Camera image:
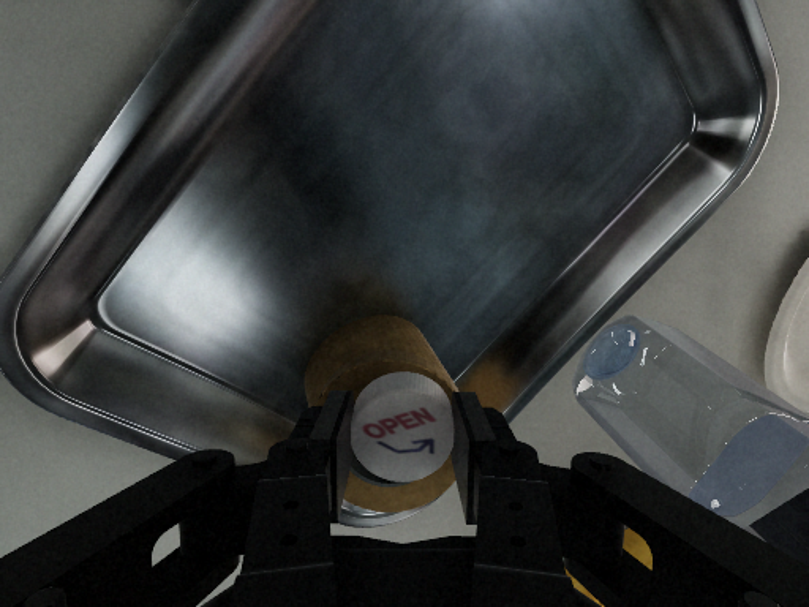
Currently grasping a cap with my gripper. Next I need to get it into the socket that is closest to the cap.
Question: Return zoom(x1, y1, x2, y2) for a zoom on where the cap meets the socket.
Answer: zoom(270, 297, 580, 607)
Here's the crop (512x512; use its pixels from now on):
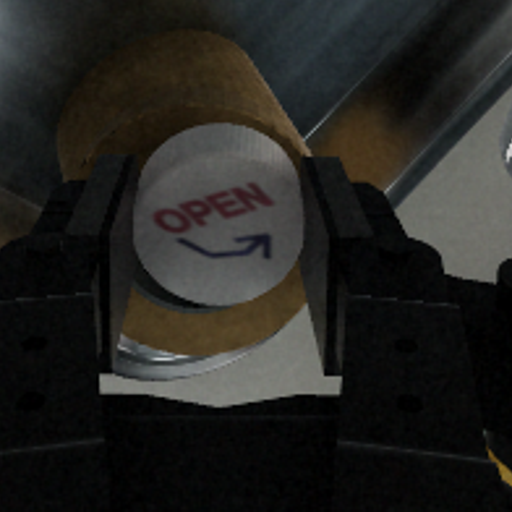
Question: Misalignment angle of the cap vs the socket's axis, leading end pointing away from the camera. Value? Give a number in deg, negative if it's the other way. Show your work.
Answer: If it were straight, the cap would be seen about 23° from end-on
It's seen about 28° from end-on
Its rear end leans 28 - 23 = 5° away from the camera, so its leading end points toward the camera
So: -5
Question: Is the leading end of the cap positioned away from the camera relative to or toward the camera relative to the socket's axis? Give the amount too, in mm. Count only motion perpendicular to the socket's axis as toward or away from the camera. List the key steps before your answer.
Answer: Leading end at (218, 198), socket at (197, 234)
Gap along the axis ≈ 12.8 mm
Pushed straight in, it lands at (218, 174)
Its miss has a component of 59.9 px toward the camera
Scale that way ≈ 4.49 px/mm
Offset = 59.9 / 4.49 = 13.3 mm
So: Toward, 13.3 mm
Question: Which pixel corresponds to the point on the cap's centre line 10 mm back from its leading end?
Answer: (218, 224)
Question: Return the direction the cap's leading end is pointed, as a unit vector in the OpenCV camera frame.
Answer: [0.01, -0.25, 0.97]
